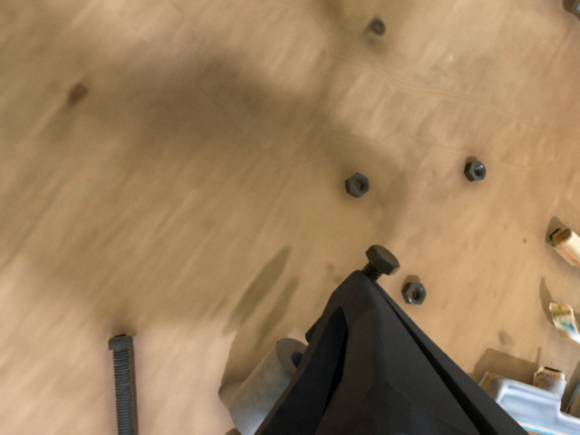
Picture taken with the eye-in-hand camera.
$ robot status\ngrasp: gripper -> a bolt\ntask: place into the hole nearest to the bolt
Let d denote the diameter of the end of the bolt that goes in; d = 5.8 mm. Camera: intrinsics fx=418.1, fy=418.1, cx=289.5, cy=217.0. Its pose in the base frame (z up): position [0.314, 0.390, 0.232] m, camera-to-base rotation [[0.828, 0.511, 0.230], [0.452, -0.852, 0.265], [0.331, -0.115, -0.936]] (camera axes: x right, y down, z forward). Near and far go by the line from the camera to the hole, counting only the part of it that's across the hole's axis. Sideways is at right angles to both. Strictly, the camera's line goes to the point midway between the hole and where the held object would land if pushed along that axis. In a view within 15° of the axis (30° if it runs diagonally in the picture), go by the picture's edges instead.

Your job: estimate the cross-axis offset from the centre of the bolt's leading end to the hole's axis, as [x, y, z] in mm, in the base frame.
[-0.7, -3.8, 5.5]

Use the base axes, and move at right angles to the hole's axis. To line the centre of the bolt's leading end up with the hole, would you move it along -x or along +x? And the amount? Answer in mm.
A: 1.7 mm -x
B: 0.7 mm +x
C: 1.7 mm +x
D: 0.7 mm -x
D

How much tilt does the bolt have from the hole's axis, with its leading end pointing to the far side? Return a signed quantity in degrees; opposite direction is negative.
3.4

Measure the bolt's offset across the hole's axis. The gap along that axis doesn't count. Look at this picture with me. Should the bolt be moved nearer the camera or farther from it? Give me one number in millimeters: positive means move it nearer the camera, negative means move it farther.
+6.3 mm

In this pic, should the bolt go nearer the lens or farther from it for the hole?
Nearer

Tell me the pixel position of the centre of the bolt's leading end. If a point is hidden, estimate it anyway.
[311, 339]

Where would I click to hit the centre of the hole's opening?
[302, 362]

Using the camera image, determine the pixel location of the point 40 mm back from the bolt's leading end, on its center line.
[385, 257]

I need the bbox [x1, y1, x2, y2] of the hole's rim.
[290, 351, 313, 373]

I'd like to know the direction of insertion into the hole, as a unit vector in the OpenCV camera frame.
[-0.56, 0.77, 0.32]

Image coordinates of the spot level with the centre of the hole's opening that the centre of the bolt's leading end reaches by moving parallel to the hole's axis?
[302, 349]

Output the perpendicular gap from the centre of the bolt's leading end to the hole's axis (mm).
6.8 mm
